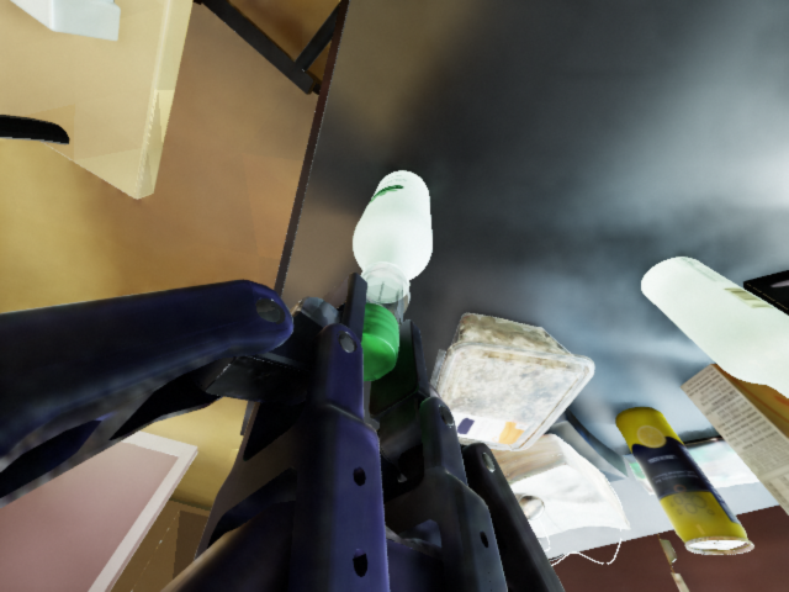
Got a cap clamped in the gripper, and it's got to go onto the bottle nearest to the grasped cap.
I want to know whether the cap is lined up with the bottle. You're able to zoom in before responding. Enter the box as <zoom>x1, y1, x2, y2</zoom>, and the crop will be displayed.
<zoom>290, 260, 420, 390</zoom>
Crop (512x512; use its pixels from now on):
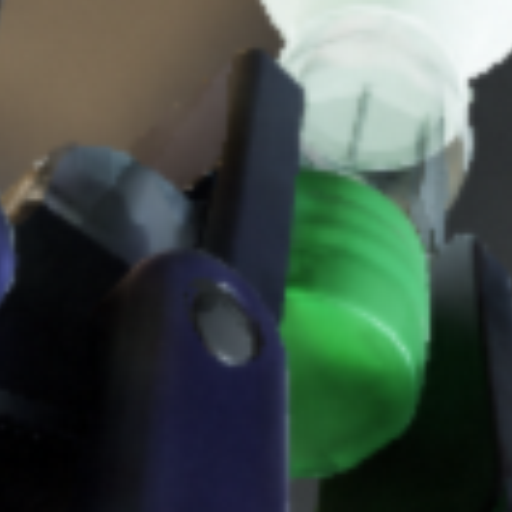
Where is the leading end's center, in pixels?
(300, 263)
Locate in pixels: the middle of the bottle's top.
(341, 239)
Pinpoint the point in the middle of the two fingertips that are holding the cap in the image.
(320, 218)
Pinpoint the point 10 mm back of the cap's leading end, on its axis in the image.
(290, 333)
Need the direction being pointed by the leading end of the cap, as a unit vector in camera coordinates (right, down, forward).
[0.01, -0.56, 0.83]
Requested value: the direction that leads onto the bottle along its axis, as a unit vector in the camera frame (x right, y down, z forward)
[0.09, -0.59, 0.80]
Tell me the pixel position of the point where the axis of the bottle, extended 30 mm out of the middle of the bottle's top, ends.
(288, 482)
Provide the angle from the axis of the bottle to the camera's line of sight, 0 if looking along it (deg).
42°
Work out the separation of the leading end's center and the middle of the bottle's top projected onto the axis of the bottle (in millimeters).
4.1 mm
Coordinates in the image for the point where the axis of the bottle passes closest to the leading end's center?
(335, 266)
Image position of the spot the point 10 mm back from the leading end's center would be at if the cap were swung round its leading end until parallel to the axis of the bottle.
(282, 335)
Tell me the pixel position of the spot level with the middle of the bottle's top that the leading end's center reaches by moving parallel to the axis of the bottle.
(307, 236)
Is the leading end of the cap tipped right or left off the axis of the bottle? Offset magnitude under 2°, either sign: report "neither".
Left
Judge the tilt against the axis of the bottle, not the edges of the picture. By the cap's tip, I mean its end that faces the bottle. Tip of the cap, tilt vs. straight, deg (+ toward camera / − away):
-3°
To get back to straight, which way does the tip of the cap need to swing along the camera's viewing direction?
Toward the camera
